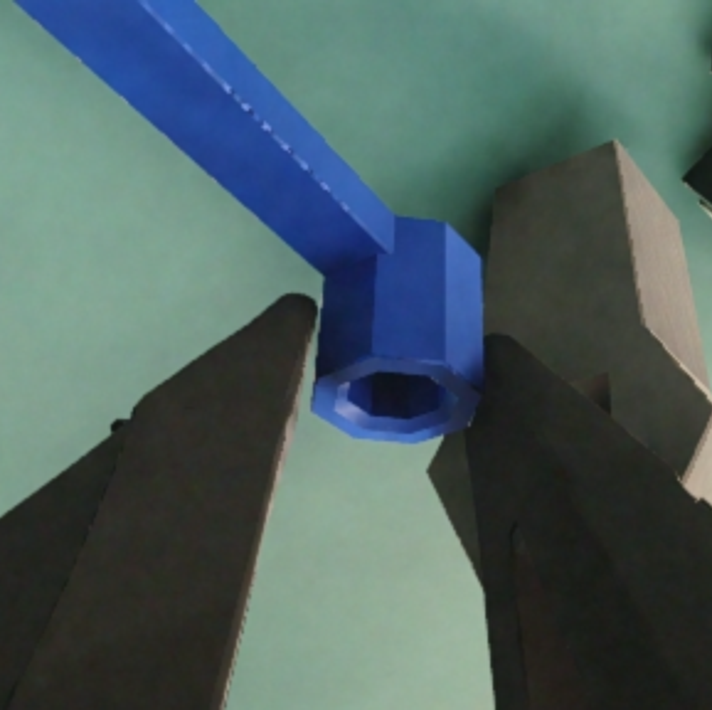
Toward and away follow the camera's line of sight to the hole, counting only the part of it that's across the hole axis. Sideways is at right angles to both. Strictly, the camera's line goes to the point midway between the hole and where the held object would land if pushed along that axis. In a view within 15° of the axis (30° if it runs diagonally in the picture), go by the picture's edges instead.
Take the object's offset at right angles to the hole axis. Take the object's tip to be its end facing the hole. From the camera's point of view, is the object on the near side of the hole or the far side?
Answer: The near side.
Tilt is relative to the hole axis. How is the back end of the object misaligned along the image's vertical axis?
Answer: Tilted up
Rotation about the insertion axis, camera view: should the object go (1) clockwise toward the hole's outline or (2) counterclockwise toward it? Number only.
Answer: 1
